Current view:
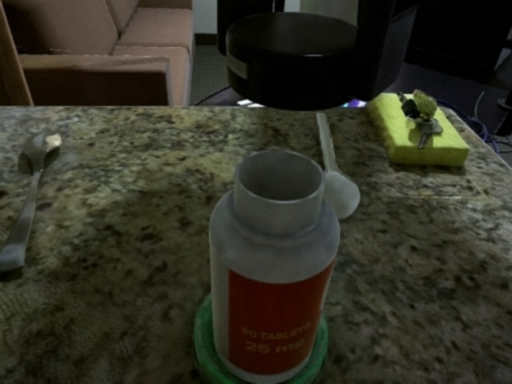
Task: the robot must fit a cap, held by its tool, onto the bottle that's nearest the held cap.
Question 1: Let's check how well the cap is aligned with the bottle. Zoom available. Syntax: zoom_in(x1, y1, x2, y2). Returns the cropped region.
zoom_in(160, 0, 400, 240)
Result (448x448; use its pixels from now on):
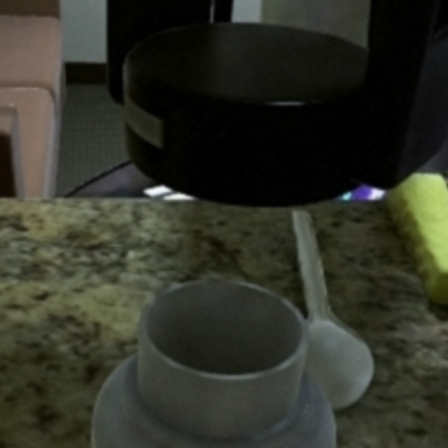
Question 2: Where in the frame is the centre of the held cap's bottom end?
(249, 149)
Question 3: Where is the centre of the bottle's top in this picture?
(223, 324)
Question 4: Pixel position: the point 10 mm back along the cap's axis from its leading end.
(256, 87)
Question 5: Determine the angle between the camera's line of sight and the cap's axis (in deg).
67
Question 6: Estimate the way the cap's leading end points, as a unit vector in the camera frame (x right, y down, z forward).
[-0.03, 0.77, 0.64]
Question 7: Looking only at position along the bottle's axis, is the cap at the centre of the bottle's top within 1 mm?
no
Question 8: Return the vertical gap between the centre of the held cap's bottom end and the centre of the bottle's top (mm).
33
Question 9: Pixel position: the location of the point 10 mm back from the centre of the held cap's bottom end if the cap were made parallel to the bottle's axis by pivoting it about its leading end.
(256, 86)
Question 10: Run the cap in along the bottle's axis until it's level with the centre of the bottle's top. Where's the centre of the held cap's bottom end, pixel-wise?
(231, 316)
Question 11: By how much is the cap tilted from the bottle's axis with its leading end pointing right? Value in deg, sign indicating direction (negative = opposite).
1
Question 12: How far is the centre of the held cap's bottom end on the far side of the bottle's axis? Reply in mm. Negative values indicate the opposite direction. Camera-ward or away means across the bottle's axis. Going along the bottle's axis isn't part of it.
3
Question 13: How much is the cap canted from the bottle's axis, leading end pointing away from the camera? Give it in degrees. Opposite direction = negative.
1
